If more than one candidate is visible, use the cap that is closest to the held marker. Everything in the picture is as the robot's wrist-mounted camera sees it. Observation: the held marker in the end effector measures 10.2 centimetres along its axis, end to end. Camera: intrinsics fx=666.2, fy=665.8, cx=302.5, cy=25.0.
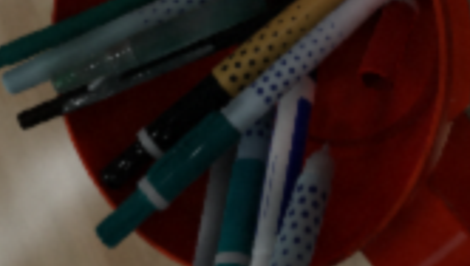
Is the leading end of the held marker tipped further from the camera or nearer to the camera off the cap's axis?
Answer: Further
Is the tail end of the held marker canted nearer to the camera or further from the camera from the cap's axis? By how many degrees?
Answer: Nearer, 11.5°
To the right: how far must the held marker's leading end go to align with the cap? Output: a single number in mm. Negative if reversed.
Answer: 6
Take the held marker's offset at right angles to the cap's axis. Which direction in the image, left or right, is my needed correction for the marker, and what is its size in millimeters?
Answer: Right, 6 mm
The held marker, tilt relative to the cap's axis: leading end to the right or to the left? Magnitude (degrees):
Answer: Left, 3.7°
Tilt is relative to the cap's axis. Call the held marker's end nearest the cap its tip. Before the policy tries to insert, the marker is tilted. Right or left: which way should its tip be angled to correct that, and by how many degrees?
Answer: Right, 3.7 degrees
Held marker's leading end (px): (327,143)
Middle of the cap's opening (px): (374,80)
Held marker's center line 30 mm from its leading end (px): (300,229)
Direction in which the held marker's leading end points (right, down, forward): [0.27, -0.64, 0.72]
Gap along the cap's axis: 26 mm
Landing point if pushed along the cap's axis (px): (355,75)
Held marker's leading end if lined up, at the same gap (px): (348,149)
